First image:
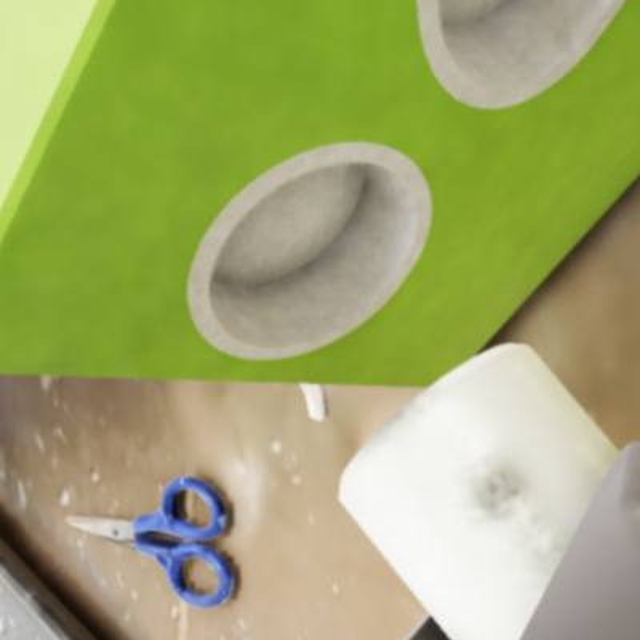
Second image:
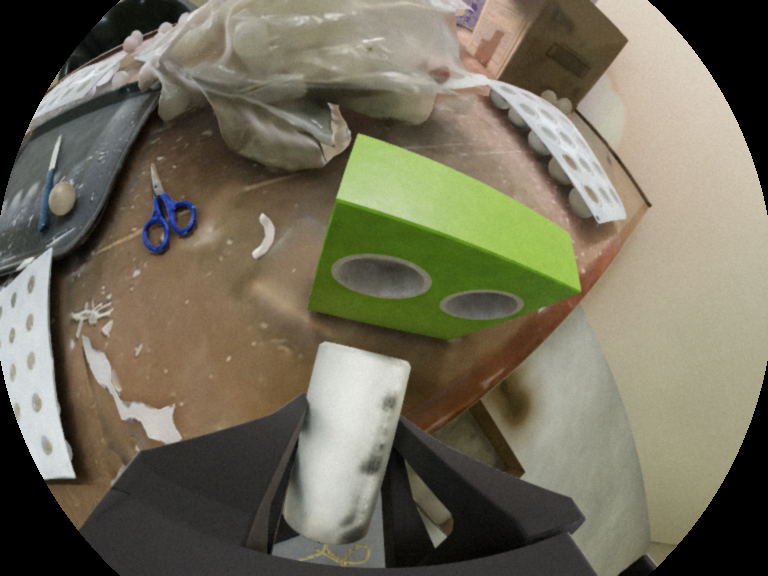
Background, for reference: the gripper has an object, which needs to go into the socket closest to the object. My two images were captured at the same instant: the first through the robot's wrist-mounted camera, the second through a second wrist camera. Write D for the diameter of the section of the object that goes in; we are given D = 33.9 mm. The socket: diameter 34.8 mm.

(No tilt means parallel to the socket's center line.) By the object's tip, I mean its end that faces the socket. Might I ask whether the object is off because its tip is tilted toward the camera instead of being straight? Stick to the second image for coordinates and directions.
Yes

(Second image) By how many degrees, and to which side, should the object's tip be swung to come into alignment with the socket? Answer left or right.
5 degrees, left

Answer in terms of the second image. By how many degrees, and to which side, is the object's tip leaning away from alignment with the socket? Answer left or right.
5 degrees, right

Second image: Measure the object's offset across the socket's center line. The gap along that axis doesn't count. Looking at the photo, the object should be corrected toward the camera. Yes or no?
No

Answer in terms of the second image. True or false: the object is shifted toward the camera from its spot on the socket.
True

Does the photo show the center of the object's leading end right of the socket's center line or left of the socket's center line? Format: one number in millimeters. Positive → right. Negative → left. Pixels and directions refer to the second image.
-2

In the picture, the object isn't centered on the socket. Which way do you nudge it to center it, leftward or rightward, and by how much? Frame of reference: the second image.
Rightward, 2 mm
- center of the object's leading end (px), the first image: x=432, y=417
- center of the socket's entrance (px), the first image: x=323, y=265
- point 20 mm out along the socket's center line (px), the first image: x=400, y=359
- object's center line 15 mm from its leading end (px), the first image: x=499, y=499
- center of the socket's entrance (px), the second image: x=380, y=279
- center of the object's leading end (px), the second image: x=365, y=352
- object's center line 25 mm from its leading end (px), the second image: x=350, y=417
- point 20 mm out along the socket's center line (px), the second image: x=373, y=327
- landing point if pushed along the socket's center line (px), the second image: x=377, y=278
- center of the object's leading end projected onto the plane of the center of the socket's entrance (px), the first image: x=315, y=273

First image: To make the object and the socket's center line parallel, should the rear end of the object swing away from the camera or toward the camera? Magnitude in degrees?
8° toward

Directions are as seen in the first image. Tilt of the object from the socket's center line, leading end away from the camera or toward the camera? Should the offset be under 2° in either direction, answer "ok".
toward
